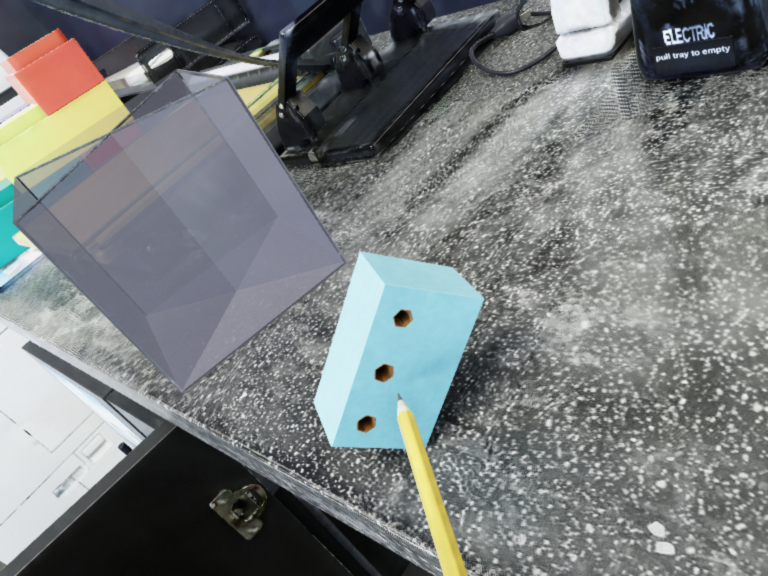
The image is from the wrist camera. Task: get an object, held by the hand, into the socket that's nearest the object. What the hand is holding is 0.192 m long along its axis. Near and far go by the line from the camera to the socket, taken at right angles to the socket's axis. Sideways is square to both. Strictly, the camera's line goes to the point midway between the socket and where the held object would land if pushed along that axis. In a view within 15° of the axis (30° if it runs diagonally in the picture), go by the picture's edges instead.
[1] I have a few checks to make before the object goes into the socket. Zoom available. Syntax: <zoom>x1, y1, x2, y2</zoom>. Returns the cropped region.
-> <zoom>350, 340, 460, 450</zoom>
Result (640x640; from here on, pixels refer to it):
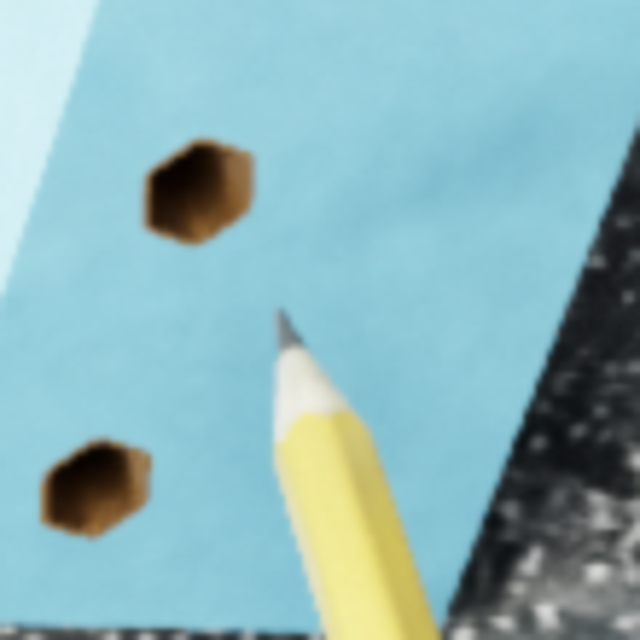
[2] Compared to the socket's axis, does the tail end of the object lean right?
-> No
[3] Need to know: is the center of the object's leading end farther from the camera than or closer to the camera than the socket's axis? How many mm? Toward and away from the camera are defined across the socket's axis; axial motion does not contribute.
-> Farther, 8.3 mm
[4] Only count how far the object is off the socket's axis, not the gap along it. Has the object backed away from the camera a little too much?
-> Yes
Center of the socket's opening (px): (198, 192)
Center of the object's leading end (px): (279, 311)
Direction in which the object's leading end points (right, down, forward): [-0.18, -0.50, 0.85]
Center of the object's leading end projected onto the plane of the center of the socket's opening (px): (249, 261)
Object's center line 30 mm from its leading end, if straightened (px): (433, 568)
